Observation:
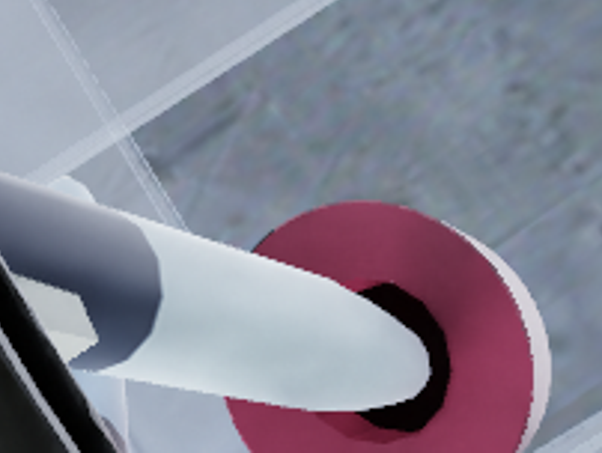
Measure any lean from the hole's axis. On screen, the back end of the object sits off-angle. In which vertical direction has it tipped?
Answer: Up
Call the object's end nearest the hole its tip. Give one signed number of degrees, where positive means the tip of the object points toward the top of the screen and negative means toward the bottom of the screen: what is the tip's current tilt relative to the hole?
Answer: -5.0
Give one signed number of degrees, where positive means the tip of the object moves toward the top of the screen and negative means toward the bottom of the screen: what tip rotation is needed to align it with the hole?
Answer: 5.0
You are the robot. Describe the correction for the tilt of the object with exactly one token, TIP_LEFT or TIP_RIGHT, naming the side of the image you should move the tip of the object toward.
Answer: TIP_LEFT
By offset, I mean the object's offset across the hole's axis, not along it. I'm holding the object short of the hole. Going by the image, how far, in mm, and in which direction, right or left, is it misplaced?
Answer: 4 mm, right
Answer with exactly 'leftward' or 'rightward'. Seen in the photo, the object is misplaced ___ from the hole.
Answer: rightward
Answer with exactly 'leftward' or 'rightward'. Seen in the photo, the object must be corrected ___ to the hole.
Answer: leftward
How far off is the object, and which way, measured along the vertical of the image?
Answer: 1 mm toward the bottom
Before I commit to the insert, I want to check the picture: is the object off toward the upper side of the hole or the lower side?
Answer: It's off toward the lower side in the picture.
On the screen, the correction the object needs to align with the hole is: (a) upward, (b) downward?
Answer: (a) upward
